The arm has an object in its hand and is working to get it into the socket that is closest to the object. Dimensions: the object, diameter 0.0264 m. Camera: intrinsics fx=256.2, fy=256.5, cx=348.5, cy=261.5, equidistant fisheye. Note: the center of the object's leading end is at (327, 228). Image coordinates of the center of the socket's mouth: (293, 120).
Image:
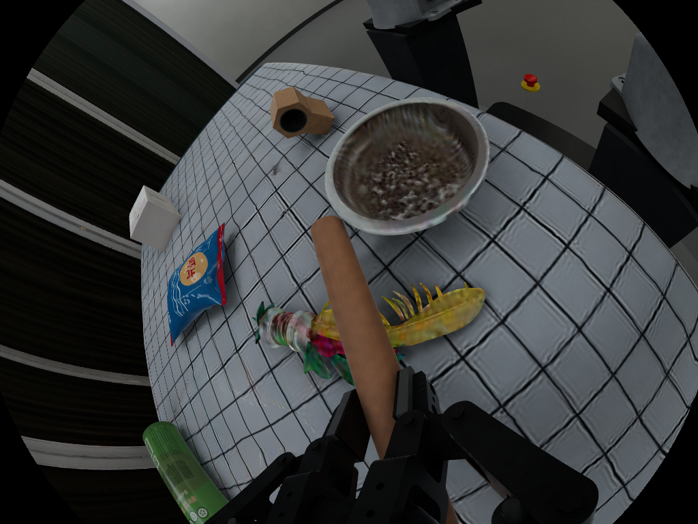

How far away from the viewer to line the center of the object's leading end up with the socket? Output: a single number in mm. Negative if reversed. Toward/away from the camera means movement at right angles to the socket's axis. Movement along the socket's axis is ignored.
-0.2

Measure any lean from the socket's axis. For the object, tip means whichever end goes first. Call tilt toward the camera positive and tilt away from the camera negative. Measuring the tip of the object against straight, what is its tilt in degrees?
-7°

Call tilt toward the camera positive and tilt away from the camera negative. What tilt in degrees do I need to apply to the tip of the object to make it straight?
+7°
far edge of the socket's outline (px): (296, 130)
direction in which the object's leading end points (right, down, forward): [-0.28, -0.77, 0.58]
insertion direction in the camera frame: [-0.29, -0.83, 0.48]
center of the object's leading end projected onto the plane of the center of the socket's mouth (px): (293, 121)
